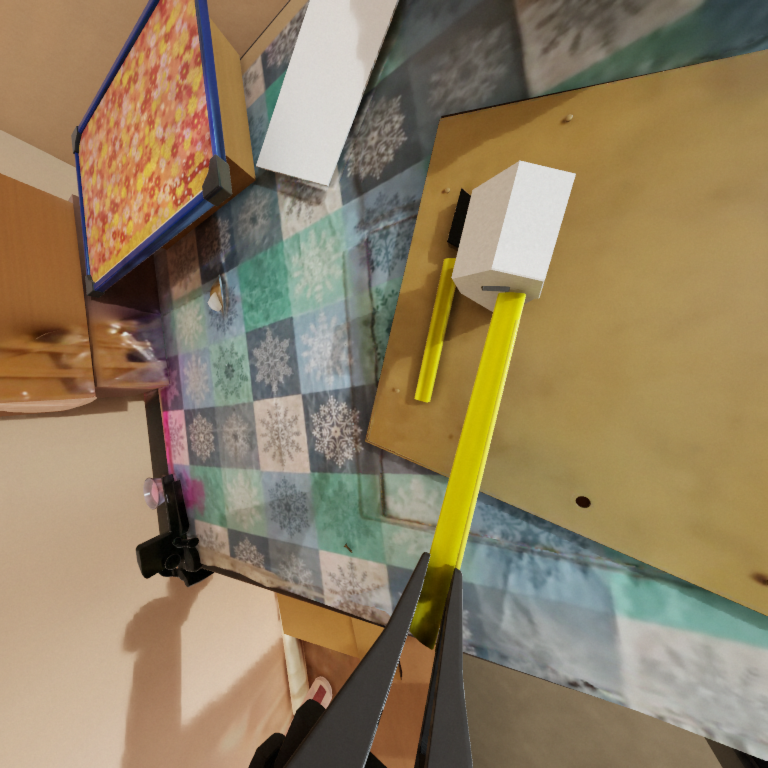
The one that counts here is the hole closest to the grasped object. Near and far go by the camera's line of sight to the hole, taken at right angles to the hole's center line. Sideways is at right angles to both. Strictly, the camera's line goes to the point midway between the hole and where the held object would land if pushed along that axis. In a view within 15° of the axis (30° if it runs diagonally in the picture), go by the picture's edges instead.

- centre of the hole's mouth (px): (495, 288)
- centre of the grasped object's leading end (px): (511, 295)
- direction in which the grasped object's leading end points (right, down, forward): [0.26, -0.96, 0.03]
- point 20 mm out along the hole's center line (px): (485, 326)
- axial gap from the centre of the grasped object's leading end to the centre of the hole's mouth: 2.6 mm
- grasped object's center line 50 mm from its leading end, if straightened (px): (486, 387)
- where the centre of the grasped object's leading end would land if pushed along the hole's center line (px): (512, 290)
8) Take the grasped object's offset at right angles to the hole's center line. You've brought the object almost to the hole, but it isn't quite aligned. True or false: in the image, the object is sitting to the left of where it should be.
False
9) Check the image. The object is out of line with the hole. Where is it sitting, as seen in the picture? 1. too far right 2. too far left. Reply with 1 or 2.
1
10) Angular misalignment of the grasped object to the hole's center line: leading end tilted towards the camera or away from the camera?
away
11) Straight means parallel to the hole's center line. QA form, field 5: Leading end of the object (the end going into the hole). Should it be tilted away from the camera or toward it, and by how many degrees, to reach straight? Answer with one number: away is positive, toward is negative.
-10°
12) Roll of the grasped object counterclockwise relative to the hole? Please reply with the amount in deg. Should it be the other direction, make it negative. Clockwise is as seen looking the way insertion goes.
0
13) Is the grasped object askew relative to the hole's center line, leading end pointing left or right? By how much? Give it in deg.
left, 1 degree
